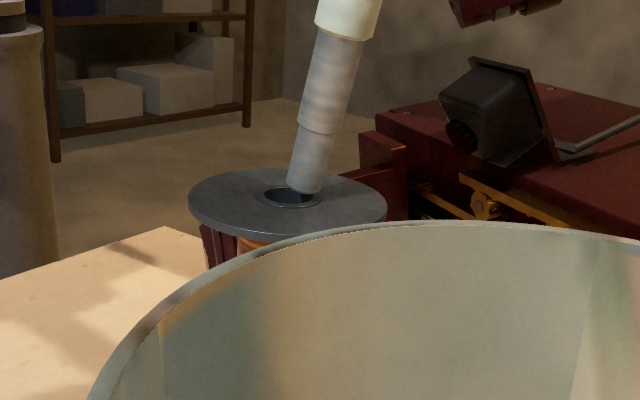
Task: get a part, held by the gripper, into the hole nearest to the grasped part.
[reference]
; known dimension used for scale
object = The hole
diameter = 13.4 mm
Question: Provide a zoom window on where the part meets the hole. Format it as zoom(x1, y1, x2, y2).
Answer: zoom(220, 70, 390, 240)
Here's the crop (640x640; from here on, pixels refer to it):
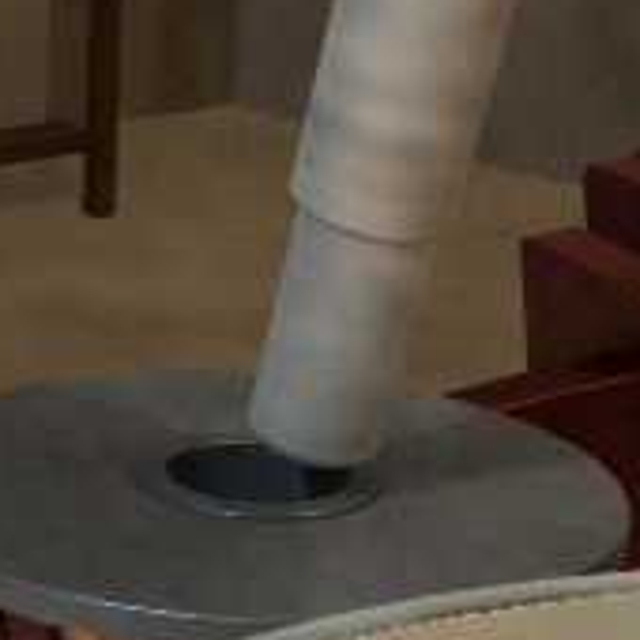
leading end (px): (311, 441)
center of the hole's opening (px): (258, 471)
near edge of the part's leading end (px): (308, 471)
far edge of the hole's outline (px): (261, 442)
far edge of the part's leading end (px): (314, 412)
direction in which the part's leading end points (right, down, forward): [-0.24, 0.87, 0.44]
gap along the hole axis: 2.9 mm
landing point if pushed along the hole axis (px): (309, 478)

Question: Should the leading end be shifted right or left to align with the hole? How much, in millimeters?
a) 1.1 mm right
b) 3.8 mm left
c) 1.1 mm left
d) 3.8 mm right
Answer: b

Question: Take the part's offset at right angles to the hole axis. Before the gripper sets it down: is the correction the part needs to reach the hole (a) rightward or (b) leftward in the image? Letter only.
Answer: b

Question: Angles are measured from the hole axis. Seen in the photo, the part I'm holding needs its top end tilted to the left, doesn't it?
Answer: Yes

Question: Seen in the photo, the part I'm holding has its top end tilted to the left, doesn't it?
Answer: No

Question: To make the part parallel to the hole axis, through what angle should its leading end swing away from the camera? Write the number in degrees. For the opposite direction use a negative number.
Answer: -8

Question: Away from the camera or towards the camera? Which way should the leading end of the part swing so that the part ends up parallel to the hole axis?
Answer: towards
